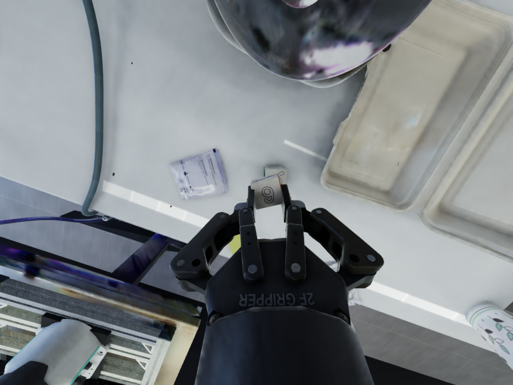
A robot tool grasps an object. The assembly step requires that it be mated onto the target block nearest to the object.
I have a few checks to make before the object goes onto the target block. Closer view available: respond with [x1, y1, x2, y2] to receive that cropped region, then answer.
[230, 130, 330, 230]
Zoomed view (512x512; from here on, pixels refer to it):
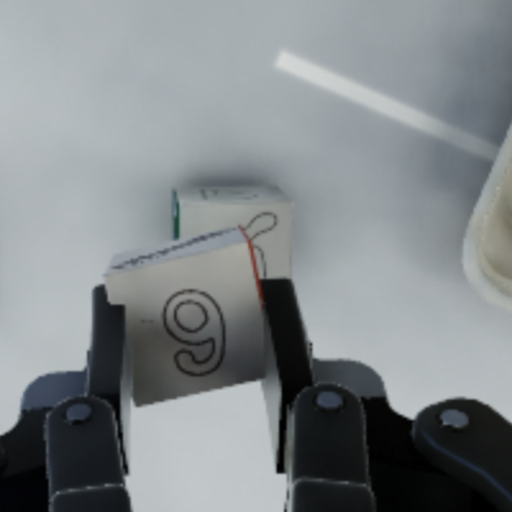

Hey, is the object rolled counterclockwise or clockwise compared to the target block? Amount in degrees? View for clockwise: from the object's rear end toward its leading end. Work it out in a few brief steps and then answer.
Across its leading end, its midline runs from [125, 314] to [253, 284]
Matched to the target block, that would run from [123, 300] to [254, 298]
So it's rolled about 12° counterclockwise
=> Counterclockwise, 12°

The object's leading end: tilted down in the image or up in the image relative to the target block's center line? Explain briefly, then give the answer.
Leading end at [189, 299]
20 mm back along its center line: [191, 315]
If it were straight, that would be at [192, 324]
The difference has a component of 8.9 px up in the image
At about 4.48 px/mm, that's 8.9 / 4.48 = 2.0 mm
Its rear end leans asin(2.0 / 20) = 6° that way, so its leading end points down in the image
=> Down

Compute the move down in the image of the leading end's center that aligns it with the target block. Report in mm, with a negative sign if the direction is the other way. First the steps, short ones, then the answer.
Leading end at [189, 299], target block at [234, 256]
Gap along the axis ≈ 35.3 mm
Pushed straight on, it lands at [183, 264]
Its miss has a component of 7.4 px down in the image
Scale that way ≈ 3.58 px/mm
Offset = 7.4 / 3.58 = 2.1 mm
=> -2.1
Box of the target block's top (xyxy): [175, 200, 294, 310]
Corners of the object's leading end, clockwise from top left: [110, 254], [240, 224], [266, 343], [139, 371]
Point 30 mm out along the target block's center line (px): [245, 285]
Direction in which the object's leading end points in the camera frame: [0.03, -0.20, 0.98]
